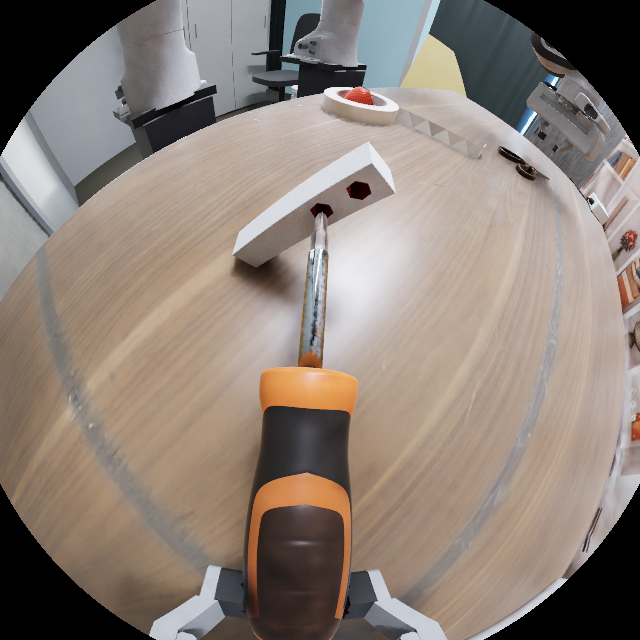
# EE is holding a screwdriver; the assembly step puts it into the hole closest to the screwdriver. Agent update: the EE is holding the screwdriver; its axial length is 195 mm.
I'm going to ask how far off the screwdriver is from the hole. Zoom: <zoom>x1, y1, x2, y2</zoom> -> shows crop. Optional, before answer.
<zoom>280, 160, 380, 260</zoom>
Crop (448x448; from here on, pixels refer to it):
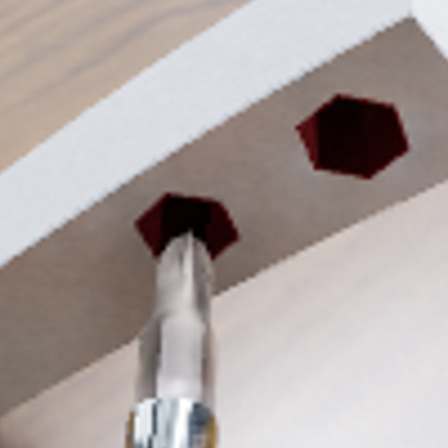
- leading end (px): [188, 239]
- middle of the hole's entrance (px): [187, 230]
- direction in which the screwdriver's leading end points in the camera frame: [0.06, -0.93, 0.37]
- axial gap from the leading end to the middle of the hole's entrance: 4 mm
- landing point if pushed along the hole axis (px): [189, 216]

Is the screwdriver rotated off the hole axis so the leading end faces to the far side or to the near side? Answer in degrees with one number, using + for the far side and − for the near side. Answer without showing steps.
0

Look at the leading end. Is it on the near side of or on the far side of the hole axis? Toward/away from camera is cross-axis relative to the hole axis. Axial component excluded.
near side
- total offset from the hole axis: 2 mm
